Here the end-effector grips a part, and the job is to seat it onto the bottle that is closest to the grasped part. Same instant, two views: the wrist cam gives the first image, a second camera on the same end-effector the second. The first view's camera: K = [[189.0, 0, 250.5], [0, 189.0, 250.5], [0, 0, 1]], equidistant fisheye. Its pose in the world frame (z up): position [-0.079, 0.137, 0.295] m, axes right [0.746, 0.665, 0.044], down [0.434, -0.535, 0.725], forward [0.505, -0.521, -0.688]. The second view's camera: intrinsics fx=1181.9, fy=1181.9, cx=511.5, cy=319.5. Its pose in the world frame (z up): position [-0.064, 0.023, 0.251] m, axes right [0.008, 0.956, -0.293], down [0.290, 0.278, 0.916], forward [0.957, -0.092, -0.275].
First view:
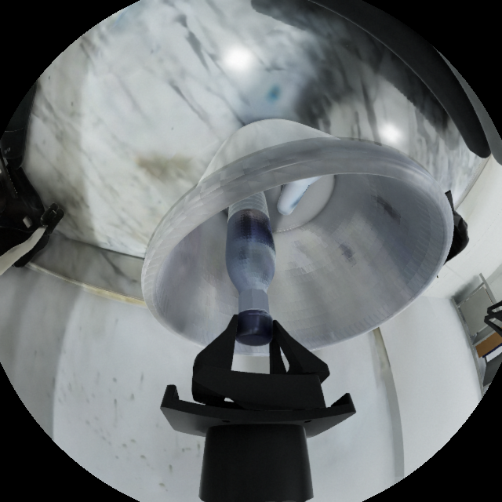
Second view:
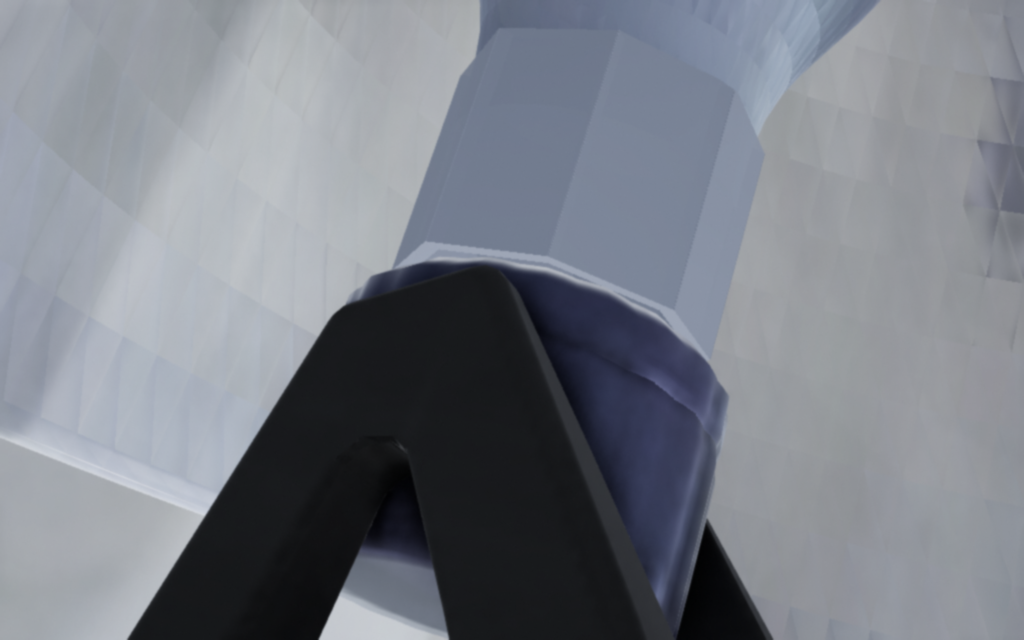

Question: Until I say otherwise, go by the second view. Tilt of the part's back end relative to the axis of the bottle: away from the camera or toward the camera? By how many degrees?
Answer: 9° toward
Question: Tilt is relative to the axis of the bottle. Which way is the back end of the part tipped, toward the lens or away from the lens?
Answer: Toward the lens
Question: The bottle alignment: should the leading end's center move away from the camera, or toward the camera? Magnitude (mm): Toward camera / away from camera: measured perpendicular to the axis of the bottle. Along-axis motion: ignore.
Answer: 0.2 mm toward
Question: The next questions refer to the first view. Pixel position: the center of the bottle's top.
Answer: (254, 314)
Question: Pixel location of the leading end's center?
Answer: (254, 317)
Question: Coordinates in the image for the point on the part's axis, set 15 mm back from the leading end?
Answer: (253, 331)
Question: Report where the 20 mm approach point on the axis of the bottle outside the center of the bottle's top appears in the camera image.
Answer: (255, 334)
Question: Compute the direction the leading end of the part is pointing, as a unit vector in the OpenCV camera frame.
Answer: [0.06, -0.64, 0.77]
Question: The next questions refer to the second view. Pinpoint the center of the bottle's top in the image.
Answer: (549, 315)
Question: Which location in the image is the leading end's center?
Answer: (540, 348)
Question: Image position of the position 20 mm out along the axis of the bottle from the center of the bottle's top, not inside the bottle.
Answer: (482, 531)
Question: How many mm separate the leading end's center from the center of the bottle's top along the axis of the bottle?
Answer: 3.2 mm
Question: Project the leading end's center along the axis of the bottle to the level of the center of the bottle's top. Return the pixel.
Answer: (550, 316)
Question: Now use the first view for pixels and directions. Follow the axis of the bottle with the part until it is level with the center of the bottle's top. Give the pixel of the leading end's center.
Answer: (254, 314)
